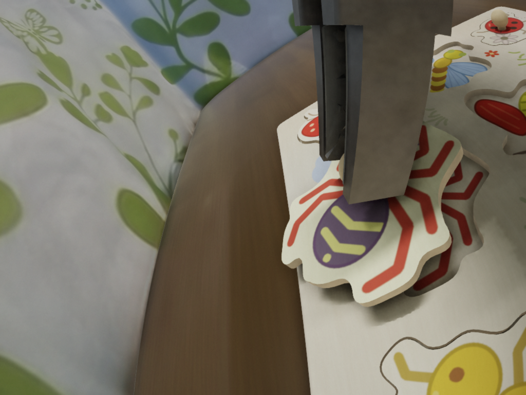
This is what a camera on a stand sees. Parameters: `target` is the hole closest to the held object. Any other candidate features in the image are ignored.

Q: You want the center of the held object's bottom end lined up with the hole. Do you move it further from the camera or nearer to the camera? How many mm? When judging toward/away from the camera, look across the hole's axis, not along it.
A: further, 3.4 mm

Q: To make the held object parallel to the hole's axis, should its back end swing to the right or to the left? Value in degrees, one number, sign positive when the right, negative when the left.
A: 7

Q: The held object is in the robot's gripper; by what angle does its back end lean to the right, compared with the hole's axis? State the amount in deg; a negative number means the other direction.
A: -7

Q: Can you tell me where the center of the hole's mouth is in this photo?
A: (406, 202)

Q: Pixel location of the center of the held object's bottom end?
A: (368, 201)

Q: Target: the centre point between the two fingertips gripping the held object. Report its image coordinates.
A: (358, 169)

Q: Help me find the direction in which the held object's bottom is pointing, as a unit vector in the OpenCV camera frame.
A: [0.68, 0.56, 0.48]

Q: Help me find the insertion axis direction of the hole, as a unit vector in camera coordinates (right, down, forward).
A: [0.58, 0.61, 0.53]

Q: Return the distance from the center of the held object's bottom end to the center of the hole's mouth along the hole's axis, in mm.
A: 12.2 mm

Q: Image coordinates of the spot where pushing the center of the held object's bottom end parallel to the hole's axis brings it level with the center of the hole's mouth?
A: (379, 223)

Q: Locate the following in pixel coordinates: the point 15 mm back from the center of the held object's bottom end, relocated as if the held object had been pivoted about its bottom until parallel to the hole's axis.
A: (350, 167)

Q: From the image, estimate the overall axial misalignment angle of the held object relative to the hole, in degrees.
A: 7°
